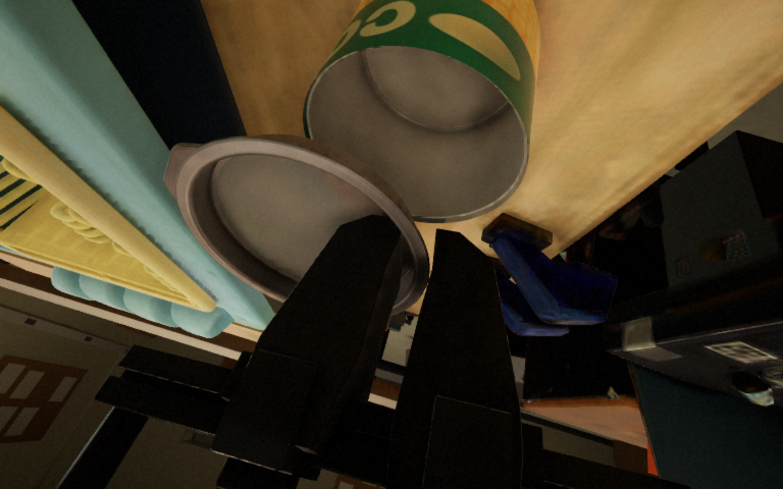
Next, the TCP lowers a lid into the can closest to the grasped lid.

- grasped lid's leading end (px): [316, 229]
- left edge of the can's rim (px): [309, 109]
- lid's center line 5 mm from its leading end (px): [309, 243]
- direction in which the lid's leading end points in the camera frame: [0.23, -0.75, 0.62]
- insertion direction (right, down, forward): [0.26, -0.84, 0.47]

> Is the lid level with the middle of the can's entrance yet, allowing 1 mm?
no
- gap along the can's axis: 30.2 mm
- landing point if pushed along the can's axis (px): [352, 149]
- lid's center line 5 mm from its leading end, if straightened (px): [309, 244]

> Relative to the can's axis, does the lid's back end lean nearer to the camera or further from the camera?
nearer

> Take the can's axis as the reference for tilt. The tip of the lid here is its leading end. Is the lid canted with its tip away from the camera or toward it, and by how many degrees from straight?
Tip away from the camera, 10°

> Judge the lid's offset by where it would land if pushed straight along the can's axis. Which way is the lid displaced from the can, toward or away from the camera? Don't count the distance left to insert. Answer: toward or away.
away

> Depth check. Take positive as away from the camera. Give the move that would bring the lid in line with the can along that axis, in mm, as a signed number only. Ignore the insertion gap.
-8.5
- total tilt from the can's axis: 11°
